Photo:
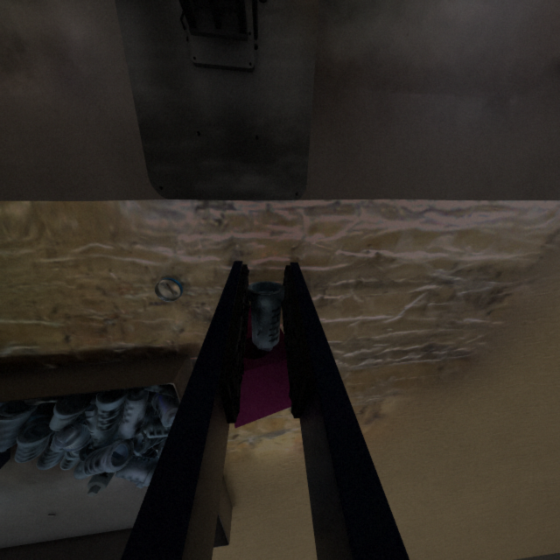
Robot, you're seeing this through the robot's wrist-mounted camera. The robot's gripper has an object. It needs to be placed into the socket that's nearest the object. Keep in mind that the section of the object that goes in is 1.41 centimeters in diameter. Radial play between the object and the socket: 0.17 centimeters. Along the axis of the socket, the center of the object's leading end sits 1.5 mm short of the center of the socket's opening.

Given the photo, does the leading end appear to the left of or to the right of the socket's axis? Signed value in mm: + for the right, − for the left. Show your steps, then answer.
Leading end at (265, 346), socket at (255, 346)
Gap along the axis ≈ 1.5 mm
Pushed straight in, it lands at (265, 349)
Its miss has a component of 10.7 px to the right
Scale that way ≈ 1.91 px/mm
Offset = 10.7 / 1.91 = 5.6 mm
Answer: +5.6
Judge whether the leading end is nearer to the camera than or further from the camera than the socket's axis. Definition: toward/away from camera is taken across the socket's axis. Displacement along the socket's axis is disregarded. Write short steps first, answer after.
Leading end at (265, 346), socket at (255, 346)
Gap along the axis ≈ 1.5 mm
Pushed straight in, it lands at (265, 349)
Its miss has a component of 2.9 px nearer to the camera
Scale that way ≈ 1.3 px/mm
Offset = 2.9 / 1.3 = 2.2 mm
Answer: nearer
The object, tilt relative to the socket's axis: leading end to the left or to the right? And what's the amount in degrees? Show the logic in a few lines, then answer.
Leading end at (265, 346)
30 mm back along its center line: (266, 293)
If it were straight, that would be at (265, 293)
The difference has a component of 0.8 px to the right
At about 2.15 px/mm, that's 0.8 / 2.15 = 0.4 mm
Its back end leans asin(0.4 / 30) = 1° that way, so its leading end points to the left
Answer: left, 1°
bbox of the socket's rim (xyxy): [238, 336, 271, 359]
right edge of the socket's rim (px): (271, 345)
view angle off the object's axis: 50°
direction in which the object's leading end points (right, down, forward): [-0.03, 0.94, 0.33]
